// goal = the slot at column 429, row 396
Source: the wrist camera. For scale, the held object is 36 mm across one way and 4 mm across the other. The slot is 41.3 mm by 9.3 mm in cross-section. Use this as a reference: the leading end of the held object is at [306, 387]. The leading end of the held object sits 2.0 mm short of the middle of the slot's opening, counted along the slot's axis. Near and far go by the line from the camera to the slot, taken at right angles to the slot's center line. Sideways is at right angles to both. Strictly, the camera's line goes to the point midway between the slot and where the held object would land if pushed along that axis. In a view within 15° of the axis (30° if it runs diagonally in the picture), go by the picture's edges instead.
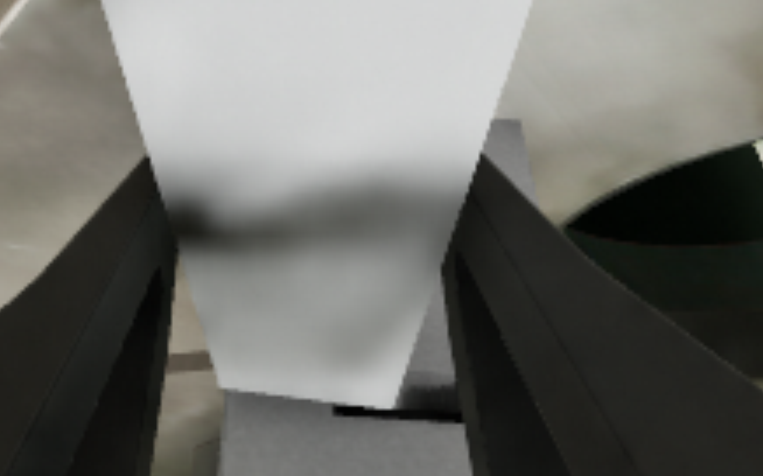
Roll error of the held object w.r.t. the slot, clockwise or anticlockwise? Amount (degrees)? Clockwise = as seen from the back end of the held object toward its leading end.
clockwise, 5 degrees

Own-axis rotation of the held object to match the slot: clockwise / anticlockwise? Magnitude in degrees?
anticlockwise, 5 degrees

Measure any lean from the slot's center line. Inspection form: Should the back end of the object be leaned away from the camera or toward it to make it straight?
The back end should be leaned 6° away from the camera.

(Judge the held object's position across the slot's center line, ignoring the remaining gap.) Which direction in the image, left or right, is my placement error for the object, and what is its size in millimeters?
Left, 23 mm

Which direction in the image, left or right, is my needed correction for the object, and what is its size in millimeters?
Right, 23 mm

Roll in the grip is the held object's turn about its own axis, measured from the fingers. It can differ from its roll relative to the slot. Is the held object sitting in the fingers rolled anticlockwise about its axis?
no

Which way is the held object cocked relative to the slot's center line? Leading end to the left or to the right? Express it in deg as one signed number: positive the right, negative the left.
3

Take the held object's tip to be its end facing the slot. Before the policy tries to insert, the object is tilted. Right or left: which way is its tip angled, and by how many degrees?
Right, 3 degrees
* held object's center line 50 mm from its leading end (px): [306, 310]
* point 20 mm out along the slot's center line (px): [450, 363]
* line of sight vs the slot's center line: 21 degrees
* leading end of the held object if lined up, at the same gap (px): [431, 393]
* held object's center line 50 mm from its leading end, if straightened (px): [335, 289]
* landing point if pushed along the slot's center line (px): [305, 390]
